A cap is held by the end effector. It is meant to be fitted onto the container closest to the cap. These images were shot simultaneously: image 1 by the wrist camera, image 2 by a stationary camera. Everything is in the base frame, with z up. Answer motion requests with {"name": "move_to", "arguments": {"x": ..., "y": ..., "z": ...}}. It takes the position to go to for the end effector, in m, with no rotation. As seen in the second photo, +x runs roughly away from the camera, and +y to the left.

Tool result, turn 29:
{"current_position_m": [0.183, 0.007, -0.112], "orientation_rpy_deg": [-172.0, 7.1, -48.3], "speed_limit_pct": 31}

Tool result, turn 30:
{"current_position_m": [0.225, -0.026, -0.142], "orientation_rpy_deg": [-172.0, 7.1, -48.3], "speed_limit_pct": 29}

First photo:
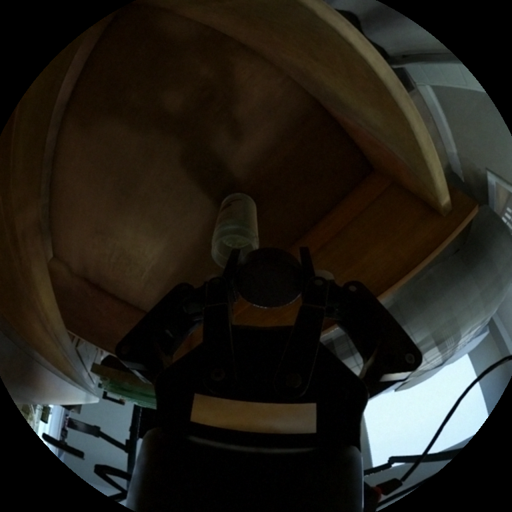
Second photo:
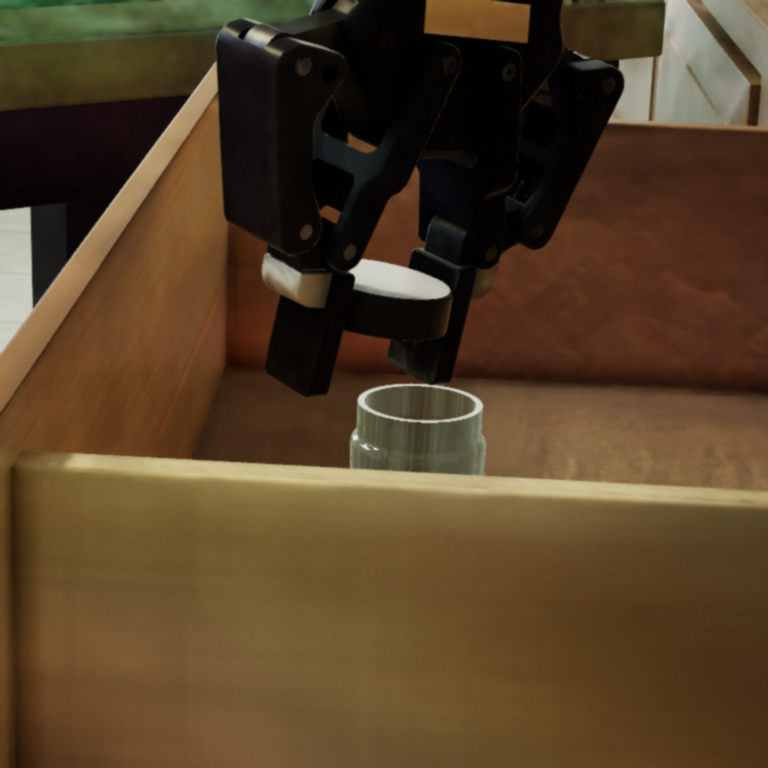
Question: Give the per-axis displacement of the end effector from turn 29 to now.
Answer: [0.042, -0.033, -0.030]
